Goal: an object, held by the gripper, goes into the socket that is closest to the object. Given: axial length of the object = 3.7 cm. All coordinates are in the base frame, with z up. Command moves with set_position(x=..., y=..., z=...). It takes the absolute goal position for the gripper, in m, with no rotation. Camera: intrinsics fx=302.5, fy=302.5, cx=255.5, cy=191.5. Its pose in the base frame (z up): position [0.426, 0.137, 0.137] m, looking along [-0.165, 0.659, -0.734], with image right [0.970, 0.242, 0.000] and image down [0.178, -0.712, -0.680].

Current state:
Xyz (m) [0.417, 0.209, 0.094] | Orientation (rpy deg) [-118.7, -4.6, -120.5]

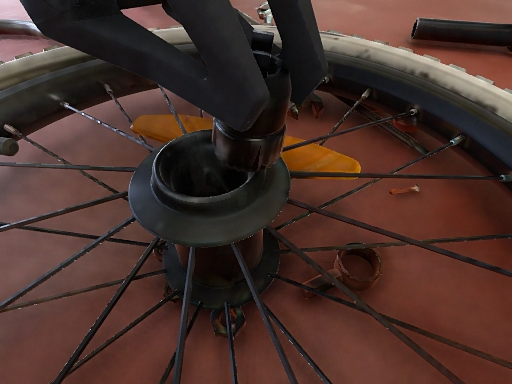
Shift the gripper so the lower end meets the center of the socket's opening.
set_position(x=0.404, y=0.205, z=0.091)
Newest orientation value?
[-118.7, -4.6, -120.5]
